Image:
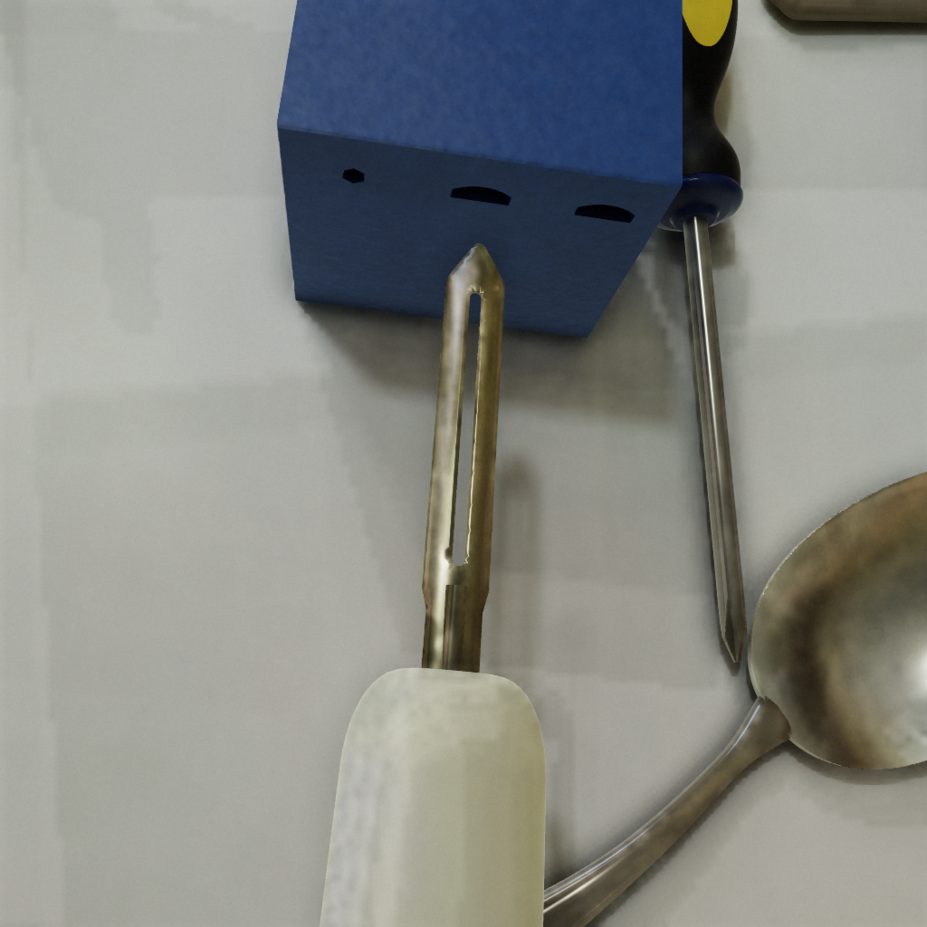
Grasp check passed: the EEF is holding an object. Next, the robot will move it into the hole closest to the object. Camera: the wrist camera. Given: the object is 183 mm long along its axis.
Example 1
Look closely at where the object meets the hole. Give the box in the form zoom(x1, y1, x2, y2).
zoom(330, 90, 640, 400)
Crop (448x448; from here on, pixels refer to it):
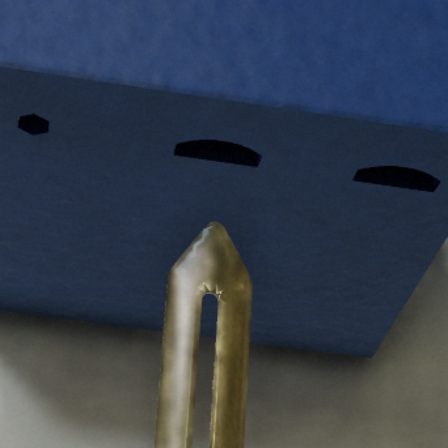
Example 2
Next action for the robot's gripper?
Move the object 2.8 mm farther from the camera. Then push it straight in.
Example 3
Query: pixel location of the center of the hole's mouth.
x=218, y=151
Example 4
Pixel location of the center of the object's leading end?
x=215, y=223
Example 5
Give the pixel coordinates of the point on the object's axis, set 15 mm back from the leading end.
x=206, y=339
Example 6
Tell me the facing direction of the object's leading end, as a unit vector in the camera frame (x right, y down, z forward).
[0.07, -0.95, 0.31]
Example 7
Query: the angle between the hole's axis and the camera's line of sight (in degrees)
55
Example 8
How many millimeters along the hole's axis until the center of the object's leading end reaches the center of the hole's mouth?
11.6 mm
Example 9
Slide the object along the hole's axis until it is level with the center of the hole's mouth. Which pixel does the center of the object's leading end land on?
x=222, y=137
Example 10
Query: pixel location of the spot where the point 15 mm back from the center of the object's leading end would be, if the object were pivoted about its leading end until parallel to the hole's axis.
x=206, y=340
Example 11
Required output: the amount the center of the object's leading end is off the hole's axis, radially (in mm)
2.8
